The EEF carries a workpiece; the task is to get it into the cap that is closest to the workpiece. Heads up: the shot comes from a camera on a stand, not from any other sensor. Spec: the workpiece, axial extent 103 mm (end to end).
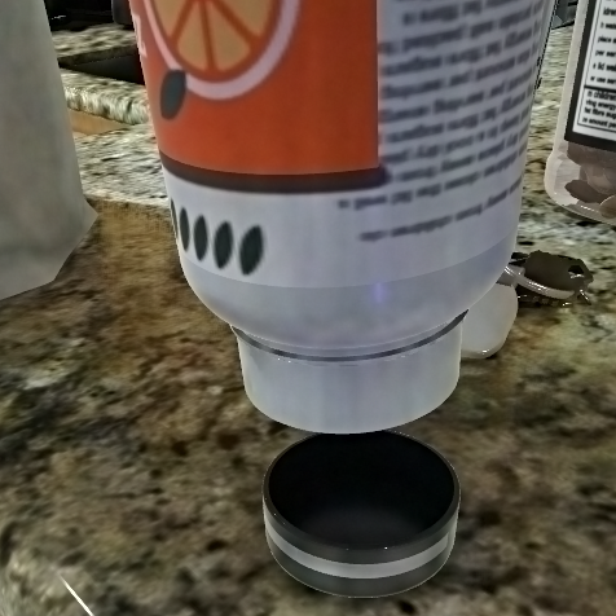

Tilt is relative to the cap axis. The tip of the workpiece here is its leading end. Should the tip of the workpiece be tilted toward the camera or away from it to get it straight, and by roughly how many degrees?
Toward the camera, 2°
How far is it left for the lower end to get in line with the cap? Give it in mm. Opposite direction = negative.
-2
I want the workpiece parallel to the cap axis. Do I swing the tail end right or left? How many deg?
Right, 3 degrees
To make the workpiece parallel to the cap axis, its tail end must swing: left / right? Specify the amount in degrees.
Right, 3 degrees
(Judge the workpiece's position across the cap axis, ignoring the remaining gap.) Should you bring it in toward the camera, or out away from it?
Out away from it
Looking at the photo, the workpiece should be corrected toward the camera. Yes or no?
No
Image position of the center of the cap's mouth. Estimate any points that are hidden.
[360, 481]
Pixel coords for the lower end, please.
[349, 370]
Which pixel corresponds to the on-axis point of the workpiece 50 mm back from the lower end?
[335, 36]
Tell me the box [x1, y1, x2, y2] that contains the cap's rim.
[268, 429, 454, 544]
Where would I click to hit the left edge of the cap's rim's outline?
[268, 479]
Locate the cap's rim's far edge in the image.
[360, 429]
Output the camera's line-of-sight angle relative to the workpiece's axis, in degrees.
58 degrees
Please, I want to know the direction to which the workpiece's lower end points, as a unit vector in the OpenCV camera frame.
[0.11, 0.76, 0.64]
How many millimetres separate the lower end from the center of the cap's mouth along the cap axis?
28 mm
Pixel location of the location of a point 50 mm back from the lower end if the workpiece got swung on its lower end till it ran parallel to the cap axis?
[353, 33]
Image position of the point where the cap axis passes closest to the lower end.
[363, 356]
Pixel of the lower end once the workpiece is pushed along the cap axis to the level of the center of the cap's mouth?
[348, 496]
